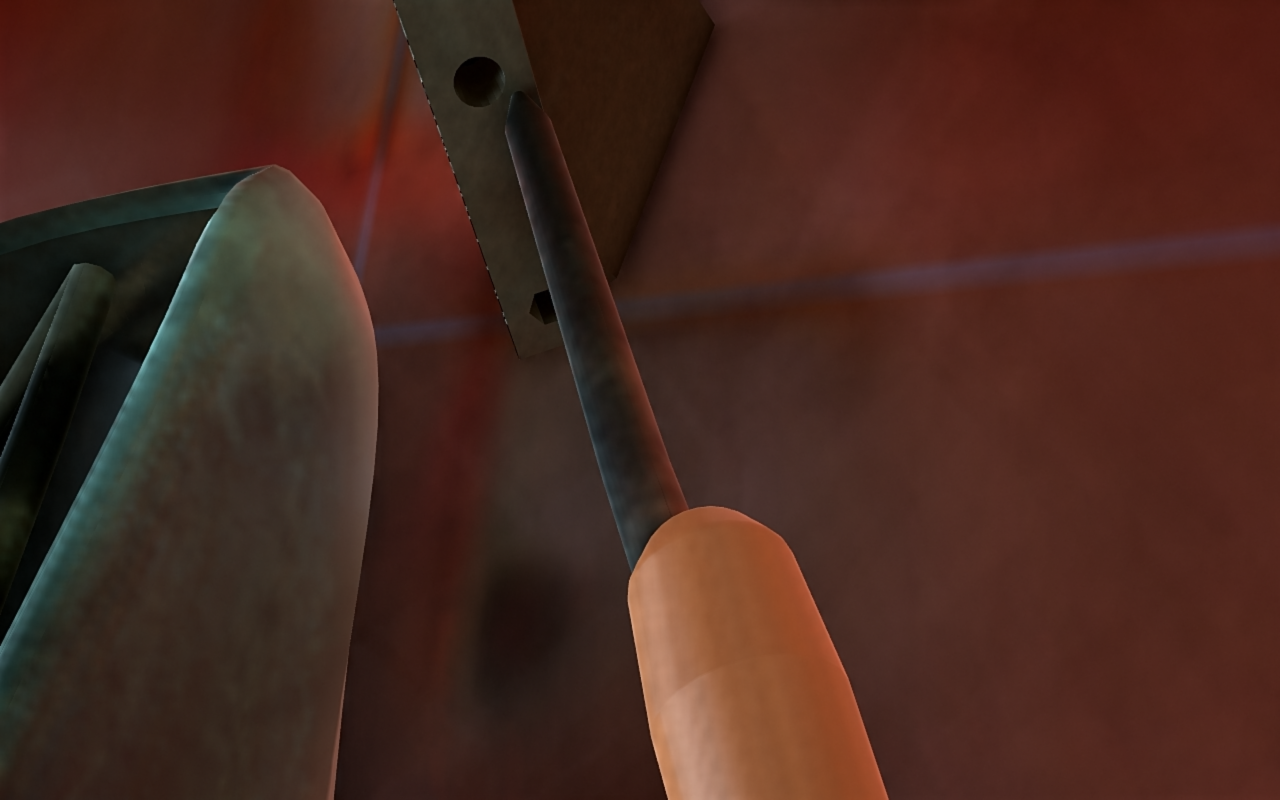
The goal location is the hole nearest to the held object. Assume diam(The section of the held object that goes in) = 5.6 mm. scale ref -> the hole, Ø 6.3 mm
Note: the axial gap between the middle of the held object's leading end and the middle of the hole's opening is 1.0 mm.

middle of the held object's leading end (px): (519, 98)
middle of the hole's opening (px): (479, 82)
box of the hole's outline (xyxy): [453, 56, 505, 107]
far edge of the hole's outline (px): (490, 104)
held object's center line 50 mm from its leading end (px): (592, 353)
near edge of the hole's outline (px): (468, 58)
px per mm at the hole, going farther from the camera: 8.1
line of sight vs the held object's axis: 27.4°
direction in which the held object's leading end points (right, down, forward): [-0.21, -0.66, 0.73]
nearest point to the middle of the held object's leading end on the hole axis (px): (480, 85)
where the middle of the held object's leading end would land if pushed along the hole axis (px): (517, 95)
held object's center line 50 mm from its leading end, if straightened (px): (622, 306)

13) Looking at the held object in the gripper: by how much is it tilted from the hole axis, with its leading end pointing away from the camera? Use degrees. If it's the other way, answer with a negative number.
-4.0

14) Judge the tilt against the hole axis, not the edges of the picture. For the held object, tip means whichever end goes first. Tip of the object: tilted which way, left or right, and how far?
4.8° to the right

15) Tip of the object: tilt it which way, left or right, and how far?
4.8° to the left

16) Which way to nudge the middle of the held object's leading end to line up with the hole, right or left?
left

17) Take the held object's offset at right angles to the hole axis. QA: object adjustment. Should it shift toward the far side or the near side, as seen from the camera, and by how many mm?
Near side, 3.5 mm

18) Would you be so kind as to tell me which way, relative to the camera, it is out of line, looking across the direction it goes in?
Away from the camera
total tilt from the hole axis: 6.2°
